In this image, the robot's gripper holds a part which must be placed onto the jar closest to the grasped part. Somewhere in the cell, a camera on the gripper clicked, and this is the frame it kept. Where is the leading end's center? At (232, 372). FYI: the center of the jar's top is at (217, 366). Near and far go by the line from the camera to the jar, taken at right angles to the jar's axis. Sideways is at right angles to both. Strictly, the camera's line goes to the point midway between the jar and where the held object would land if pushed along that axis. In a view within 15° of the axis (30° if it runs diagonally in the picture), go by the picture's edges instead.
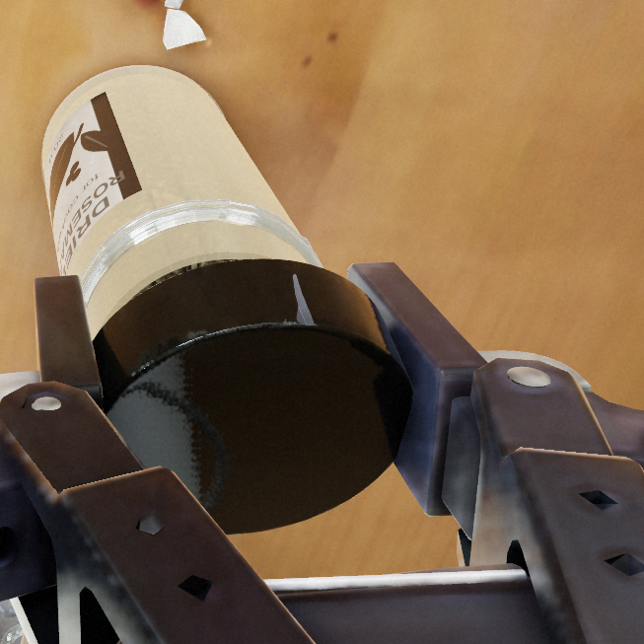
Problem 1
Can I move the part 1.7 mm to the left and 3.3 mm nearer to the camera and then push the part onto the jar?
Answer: No. That move goes the wrong way. Swing the part's rear end 5° to the right and 14° nearer to the camera, pivoting on its leading end. Move the part 1.7 mm to the left and 3.3 mm further from the camera. Then push it straight on.
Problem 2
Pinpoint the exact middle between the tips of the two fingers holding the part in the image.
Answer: (210, 324)
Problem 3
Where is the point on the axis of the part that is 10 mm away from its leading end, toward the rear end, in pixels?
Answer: (248, 426)
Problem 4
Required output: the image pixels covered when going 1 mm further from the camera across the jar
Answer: 5.5
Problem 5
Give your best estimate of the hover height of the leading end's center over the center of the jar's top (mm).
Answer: 7.1 mm
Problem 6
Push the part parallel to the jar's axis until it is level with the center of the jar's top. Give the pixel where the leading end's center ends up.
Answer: (221, 346)
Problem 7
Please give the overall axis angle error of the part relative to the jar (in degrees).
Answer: 14°
